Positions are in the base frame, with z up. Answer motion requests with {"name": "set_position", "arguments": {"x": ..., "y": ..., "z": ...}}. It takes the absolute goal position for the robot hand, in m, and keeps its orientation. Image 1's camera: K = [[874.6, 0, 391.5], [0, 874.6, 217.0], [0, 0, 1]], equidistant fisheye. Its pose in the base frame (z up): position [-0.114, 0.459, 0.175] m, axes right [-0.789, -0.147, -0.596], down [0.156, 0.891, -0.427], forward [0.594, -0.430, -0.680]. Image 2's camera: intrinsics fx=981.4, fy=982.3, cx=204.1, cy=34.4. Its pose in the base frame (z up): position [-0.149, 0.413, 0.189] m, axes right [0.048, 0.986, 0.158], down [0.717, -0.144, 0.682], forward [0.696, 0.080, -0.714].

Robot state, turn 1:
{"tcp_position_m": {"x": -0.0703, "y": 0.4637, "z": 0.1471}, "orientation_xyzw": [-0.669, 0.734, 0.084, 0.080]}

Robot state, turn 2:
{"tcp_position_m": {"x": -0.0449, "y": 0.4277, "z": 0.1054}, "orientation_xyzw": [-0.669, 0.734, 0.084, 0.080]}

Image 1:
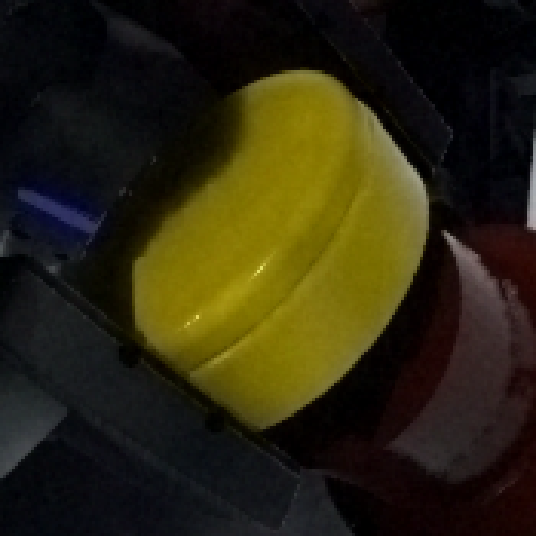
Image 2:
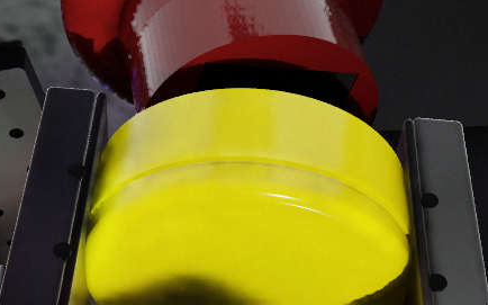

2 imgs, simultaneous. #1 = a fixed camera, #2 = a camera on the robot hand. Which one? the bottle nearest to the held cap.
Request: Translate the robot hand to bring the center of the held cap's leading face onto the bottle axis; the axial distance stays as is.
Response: {"name": "set_position", "arguments": {"x": -0.0483, "y": 0.4307, "z": 0.1054}}
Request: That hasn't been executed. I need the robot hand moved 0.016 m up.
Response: {"name": "set_position", "arguments": {"x": -0.0449, "y": 0.4277, "z": 0.1214}}
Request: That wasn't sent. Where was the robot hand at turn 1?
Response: {"x": -0.0703, "y": 0.4637, "z": 0.1471}
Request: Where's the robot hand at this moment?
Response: {"x": -0.0449, "y": 0.4277, "z": 0.1054}
